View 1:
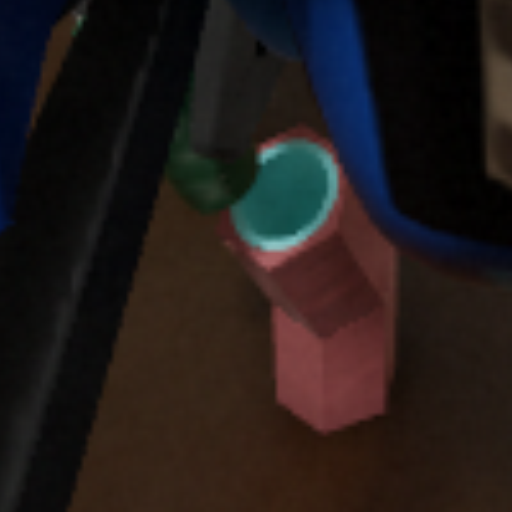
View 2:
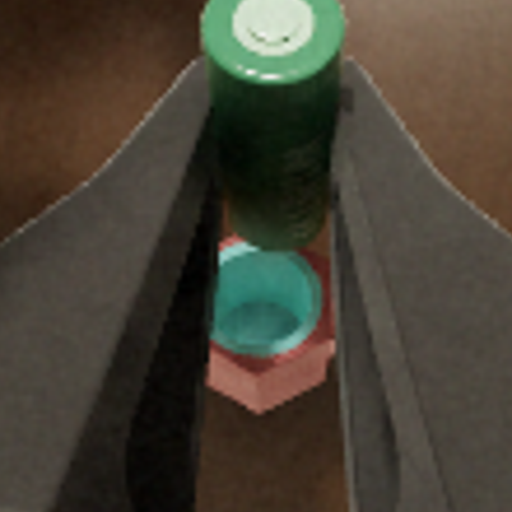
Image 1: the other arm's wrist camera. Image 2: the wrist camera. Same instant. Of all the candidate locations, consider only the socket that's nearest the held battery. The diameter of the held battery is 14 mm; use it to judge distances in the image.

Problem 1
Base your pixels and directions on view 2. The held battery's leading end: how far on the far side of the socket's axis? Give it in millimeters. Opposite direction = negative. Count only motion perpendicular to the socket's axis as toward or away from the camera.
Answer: +6
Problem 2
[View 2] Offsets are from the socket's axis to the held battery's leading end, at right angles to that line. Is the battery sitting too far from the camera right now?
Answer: Yes
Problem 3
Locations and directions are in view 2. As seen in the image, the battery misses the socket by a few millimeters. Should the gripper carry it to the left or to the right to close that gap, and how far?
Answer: To the left, 3 mm
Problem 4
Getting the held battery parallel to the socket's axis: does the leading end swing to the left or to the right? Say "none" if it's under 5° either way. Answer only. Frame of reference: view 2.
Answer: none
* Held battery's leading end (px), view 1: (220, 172)
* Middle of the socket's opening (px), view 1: (285, 193)
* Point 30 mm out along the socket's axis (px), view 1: (236, 121)
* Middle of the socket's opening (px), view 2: (258, 297)
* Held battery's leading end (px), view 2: (277, 208)
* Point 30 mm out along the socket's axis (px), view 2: (255, 236)
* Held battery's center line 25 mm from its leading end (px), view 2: (275, 132)
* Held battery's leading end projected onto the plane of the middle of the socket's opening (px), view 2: (276, 262)
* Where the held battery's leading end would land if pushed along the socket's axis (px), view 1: (261, 228)
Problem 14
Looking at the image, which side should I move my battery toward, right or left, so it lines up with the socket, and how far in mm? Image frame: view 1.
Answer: Right, 3 mm
